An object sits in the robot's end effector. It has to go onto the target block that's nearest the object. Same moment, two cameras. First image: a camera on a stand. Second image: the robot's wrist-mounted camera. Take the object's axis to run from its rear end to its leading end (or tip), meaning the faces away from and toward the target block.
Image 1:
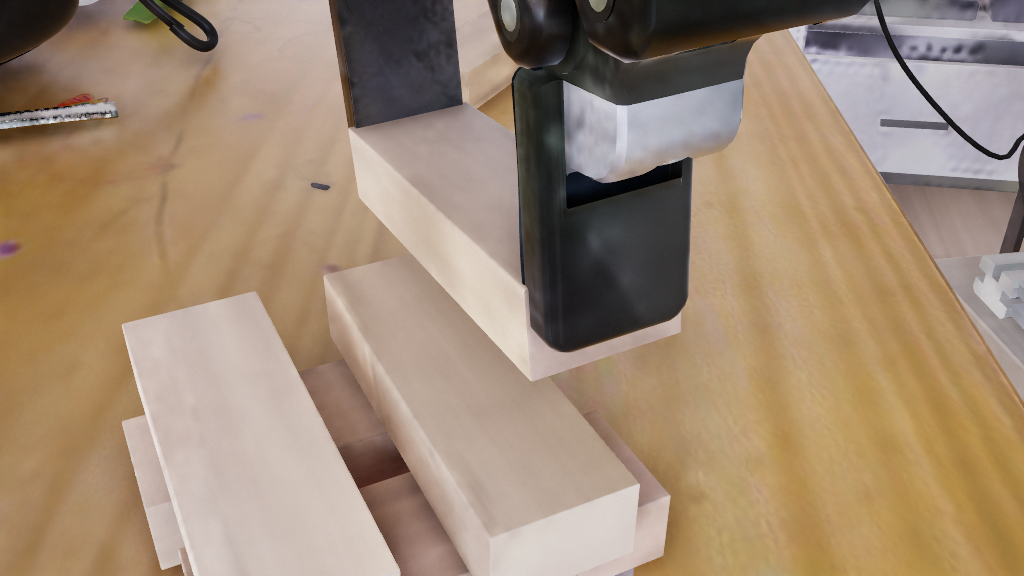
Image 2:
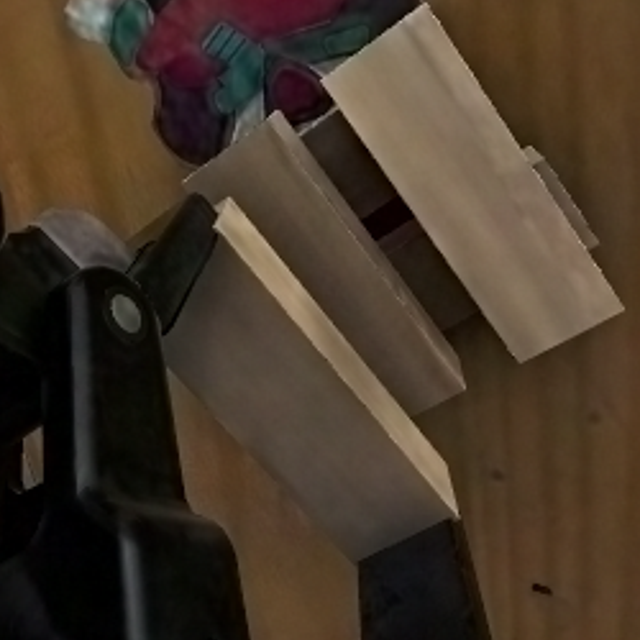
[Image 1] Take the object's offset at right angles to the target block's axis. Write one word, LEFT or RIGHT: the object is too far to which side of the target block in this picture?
RIGHT
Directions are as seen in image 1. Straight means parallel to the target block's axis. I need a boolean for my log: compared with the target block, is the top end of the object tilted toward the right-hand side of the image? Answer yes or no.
no
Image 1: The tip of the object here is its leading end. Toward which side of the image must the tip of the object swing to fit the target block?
Left
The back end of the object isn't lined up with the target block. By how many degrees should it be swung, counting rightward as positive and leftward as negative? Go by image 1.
+4°
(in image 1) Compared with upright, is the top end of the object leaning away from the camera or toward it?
away
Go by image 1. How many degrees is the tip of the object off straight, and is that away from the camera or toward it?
5°, toward the camera
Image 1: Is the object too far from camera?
Yes
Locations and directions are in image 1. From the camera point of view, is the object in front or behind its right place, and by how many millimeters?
Behind, 10.3 mm
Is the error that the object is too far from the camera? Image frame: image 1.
Yes
